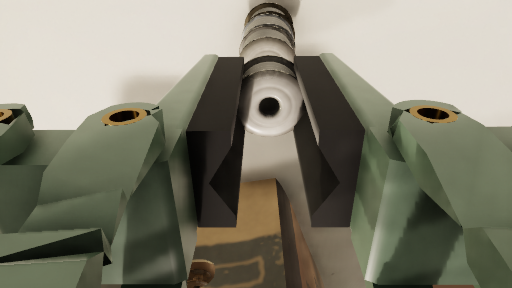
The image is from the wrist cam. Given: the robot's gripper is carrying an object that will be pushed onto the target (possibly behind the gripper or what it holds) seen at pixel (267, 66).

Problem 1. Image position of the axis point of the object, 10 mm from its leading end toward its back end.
(269, 103)
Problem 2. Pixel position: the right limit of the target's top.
(297, 65)
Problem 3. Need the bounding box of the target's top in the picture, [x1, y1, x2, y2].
[237, 37, 297, 92]
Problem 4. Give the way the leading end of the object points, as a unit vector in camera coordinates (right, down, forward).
[0.01, -0.60, 0.80]
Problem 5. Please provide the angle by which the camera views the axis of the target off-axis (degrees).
28
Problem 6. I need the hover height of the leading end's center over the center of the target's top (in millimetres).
21.5
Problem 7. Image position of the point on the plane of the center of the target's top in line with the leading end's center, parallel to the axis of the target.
(267, 56)
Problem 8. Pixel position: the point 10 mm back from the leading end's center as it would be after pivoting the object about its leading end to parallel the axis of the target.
(269, 106)
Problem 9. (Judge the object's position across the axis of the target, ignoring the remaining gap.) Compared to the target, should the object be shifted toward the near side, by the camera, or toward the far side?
Toward the far side, 4.2 mm.
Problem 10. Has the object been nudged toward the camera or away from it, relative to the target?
Toward it
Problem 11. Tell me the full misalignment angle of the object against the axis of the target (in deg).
4
